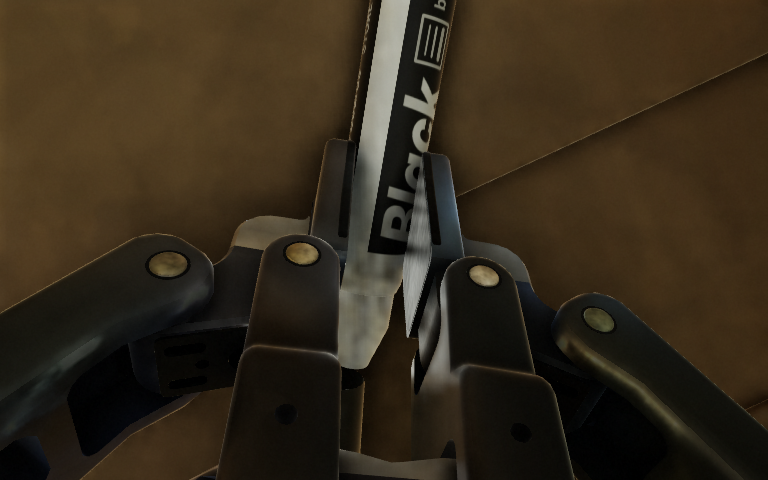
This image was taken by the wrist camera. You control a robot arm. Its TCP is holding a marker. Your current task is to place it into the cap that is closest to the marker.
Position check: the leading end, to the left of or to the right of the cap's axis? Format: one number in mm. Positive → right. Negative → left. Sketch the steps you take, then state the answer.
Leading end at [351, 361], cap at [332, 376]
Gap along the axis ≈ 3.2 mm
Pushed straight in, it lands at [349, 374]
Its miss has a component of 16.3 px right
Scale that way ≈ 4.25 px/mm
Offset = 16.3 / 4.25 = 3.8 mm
Final answer: 3.8
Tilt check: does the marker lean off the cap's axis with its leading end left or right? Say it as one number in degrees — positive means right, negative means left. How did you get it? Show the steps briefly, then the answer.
Leading end at [351, 361]
50 mm back along its center line: [387, 151]
If it were straight, that would be at [383, 151]
The difference has a component of 3.5 px right
At about 4.49 px/mm, that's 3.5 / 4.49 = 0.8 mm
Its rear end leans asin(0.8 / 50) = 1° that way, so its leading end points left
Final answer: -1
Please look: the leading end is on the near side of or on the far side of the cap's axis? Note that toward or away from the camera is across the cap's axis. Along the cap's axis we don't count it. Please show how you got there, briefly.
Leading end at [351, 361], cap at [332, 376]
Gap along the axis ≈ 3.2 mm
Pushed straight in, it lands at [349, 374]
Its miss has a component of 4.5 px to the far side
Scale that way ≈ 1.71 px/mm
Offset = 4.5 / 1.71 = 2.6 mm
Final answer: far side
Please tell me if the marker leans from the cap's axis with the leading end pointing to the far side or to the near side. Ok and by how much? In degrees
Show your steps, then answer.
If it were straight, the marker would be seen about 68° from end-on
It's seen about 68° from end-on
Its rear end leans 68 - 68 = 0°
Final answer: 0 degrees
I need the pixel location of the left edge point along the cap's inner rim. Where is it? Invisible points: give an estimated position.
[300, 372]
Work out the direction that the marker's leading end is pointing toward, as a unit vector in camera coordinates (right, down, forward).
[-0.17, 0.97, 0.17]
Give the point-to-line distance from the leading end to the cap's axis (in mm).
4.7
